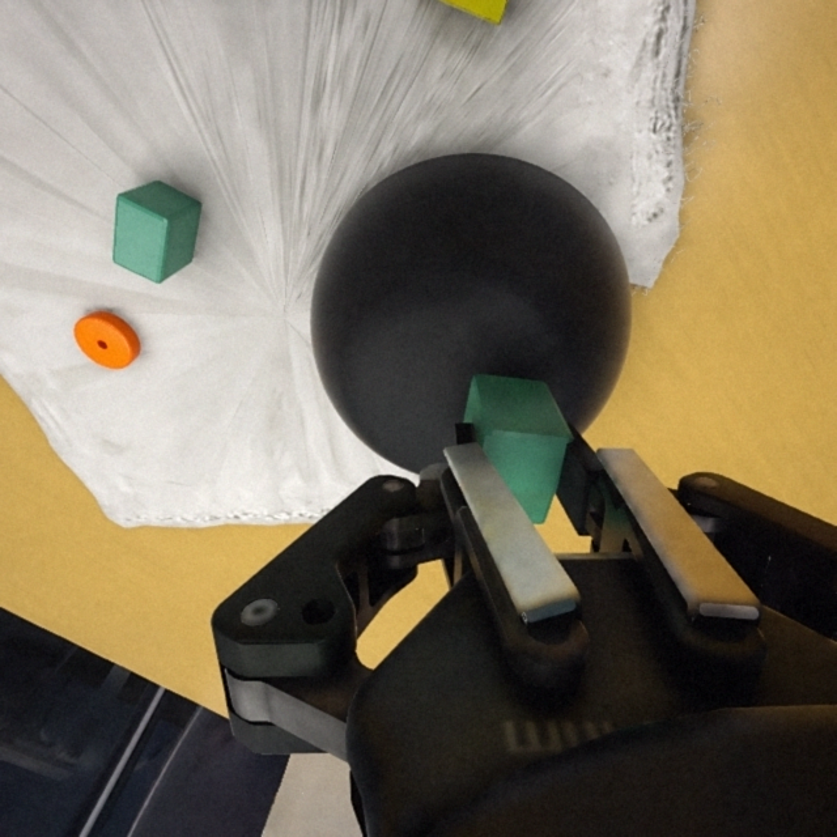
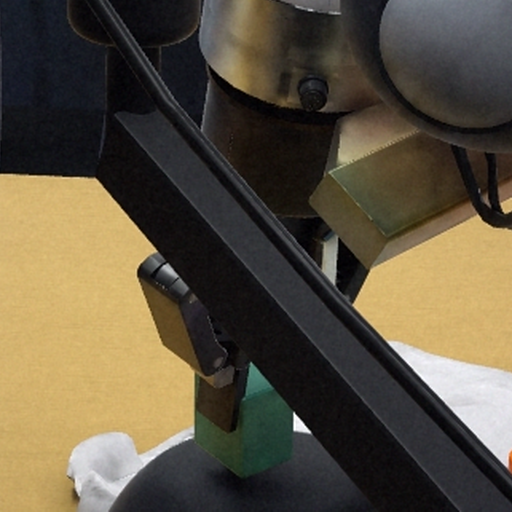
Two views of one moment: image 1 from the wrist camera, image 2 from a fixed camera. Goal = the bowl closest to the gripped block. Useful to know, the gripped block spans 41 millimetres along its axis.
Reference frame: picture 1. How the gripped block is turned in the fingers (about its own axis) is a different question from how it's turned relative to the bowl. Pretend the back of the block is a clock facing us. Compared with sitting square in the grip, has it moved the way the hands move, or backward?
It has moved the way the hands move, 8°.
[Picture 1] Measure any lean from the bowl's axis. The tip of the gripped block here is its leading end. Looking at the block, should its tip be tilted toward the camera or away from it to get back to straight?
toward
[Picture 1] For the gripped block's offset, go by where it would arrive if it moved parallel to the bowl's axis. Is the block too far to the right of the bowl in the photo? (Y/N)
Y
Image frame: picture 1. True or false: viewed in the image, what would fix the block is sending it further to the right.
False
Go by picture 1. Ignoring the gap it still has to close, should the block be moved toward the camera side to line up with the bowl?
No
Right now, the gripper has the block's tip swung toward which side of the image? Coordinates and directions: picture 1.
Left
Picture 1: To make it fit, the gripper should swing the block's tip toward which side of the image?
Right
